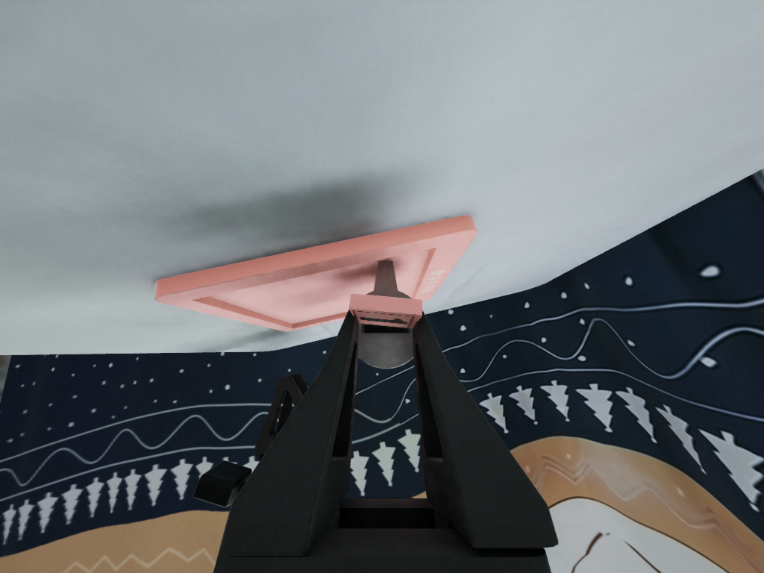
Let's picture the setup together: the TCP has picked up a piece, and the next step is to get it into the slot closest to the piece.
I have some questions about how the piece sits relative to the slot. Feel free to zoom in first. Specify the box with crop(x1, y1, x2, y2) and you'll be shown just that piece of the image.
crop(340, 270, 440, 370)
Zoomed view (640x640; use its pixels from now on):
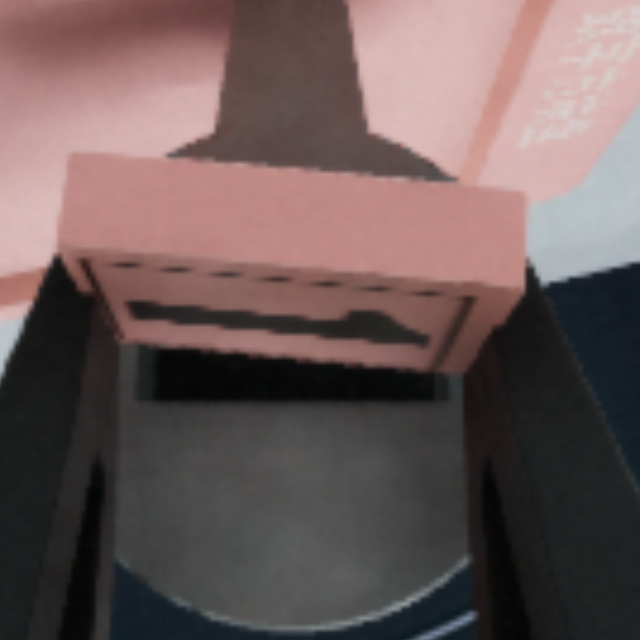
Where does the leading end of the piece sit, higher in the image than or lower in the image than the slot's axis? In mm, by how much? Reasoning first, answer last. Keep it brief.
Leading end at (291, 318), slot at (292, 363)
Gap along the axis ≈ 27.1 mm
Pushed straight in, it lands at (294, 359)
Its miss has a component of 3.9 px up in the image
Scale that way ≈ 10.1 px/mm
Offset = 3.9 / 10.1 = 0.4 mm
So: 0.4 mm higher
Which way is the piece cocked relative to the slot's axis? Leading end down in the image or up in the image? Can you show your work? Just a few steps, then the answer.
Leading end at (291, 318)
30 mm back along its center line: (292, 217)
If it were straight, that would be at (284, 248)
The difference has a component of 30.7 px up in the image
At about 15.5 px/mm, that's 30.7 / 15.5 = 2.0 mm
Its tail end leans asin(2.0 / 30) = 4° that way, so its leading end points down in the image
So: Down
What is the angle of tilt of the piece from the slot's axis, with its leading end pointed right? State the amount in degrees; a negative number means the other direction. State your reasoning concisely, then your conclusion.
Leading end at (291, 318)
30 mm back along its center line: (292, 217)
If it were straight, that would be at (284, 248)
The difference has a component of 8.2 px right
At about 15.78 px/mm, that's 8.2 / 15.78 = 0.5 mm
Its tail end leans asin(0.5 / 30) = 1° that way, so its leading end points left
So: -1
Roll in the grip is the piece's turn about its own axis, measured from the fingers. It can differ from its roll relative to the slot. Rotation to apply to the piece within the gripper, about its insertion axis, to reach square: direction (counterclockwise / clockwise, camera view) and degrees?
counterclockwise, 6°
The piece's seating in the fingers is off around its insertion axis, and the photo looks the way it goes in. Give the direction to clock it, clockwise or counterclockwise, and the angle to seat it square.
counterclockwise, 6°
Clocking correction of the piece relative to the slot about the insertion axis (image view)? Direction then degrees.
CCW 5 deg
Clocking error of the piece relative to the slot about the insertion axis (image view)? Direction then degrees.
CW 5 deg
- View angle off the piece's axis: 12°
